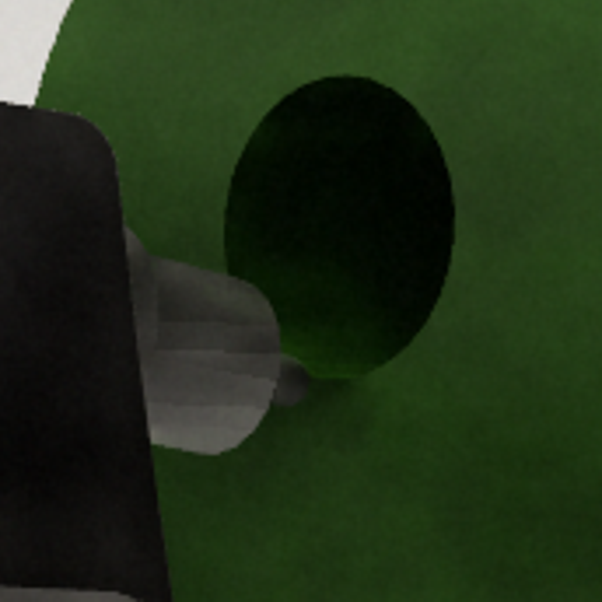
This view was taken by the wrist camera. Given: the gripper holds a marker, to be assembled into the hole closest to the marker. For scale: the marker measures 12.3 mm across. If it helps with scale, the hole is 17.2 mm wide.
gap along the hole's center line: 0.8 mm
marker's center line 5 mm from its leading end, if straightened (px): (243, 382)
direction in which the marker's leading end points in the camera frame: [0.73, 0.30, 0.61]
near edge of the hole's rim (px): (454, 231)
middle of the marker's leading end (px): (302, 385)

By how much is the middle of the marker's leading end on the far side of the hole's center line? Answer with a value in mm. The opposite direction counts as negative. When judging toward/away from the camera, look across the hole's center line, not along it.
0.9

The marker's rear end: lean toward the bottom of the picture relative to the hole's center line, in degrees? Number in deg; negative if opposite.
-8
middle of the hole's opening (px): (334, 225)
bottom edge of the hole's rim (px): (325, 379)

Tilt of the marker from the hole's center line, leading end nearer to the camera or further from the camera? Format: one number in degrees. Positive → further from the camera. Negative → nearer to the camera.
-4
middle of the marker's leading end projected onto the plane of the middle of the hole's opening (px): (312, 385)
